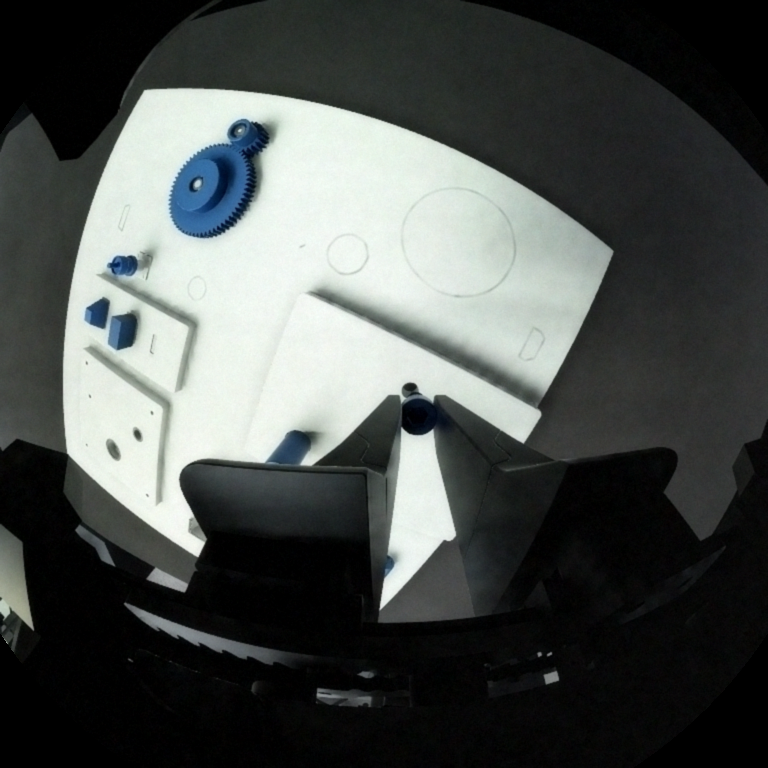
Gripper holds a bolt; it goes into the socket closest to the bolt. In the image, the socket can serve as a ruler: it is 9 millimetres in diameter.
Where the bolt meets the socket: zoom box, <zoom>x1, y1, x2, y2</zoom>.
<zoom>360, 340, 470, 450</zoom>
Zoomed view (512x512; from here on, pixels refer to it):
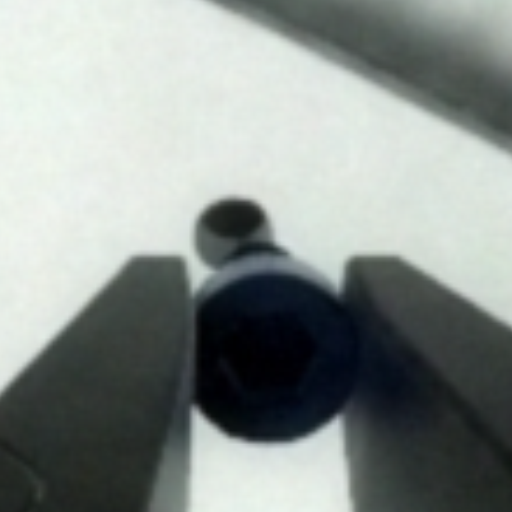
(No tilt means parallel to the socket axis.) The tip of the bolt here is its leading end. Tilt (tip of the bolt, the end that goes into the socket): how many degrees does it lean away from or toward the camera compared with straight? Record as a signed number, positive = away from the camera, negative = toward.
8°
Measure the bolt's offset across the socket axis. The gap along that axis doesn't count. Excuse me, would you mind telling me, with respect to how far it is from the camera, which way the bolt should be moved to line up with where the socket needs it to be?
Farther from the camera
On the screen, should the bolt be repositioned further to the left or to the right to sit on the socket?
It should be repositioned further to the left.
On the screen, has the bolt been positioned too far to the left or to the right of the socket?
It has been positioned too far to the right.
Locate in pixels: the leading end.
[258, 286]
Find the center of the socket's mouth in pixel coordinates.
[234, 236]
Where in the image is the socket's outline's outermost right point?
[273, 233]
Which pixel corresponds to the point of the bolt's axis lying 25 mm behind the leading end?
[269, 349]
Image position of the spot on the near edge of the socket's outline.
[231, 198]
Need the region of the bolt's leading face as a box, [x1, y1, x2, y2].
[213, 241, 304, 330]
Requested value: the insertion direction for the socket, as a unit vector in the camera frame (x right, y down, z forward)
[0.07, -0.27, 0.96]
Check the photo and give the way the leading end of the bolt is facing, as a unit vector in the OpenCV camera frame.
[0.07, -0.13, 0.99]
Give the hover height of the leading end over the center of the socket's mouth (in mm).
34.2 mm
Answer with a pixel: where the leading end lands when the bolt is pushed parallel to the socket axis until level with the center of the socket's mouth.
[249, 187]
